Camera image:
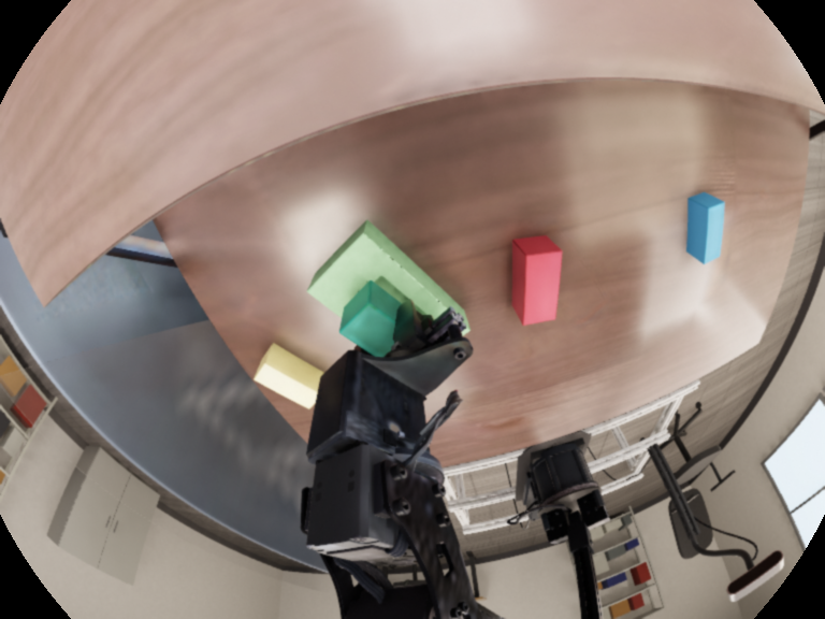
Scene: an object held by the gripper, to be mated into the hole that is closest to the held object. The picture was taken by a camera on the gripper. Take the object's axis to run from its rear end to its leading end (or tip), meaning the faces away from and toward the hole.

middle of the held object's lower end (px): (390, 318)
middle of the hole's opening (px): (398, 315)
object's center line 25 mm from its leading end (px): (391, 341)
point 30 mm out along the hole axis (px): (398, 342)
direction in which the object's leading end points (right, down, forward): [-0.07, -0.55, 0.83]
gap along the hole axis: 7.5 mm
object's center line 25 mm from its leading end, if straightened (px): (390, 341)
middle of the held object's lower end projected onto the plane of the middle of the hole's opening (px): (390, 312)

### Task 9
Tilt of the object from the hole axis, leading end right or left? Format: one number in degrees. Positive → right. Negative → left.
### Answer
-1.2

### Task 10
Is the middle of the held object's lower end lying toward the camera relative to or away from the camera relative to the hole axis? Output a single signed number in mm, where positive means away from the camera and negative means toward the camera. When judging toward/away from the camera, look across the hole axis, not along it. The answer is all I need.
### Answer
-2.6

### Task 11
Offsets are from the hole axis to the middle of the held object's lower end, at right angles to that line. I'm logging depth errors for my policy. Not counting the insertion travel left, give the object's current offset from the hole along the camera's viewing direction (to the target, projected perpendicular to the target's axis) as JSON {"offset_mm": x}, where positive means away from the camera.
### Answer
{"offset_mm": -2.6}

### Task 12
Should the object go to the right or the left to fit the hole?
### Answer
It should go to the right.
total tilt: 1.4°
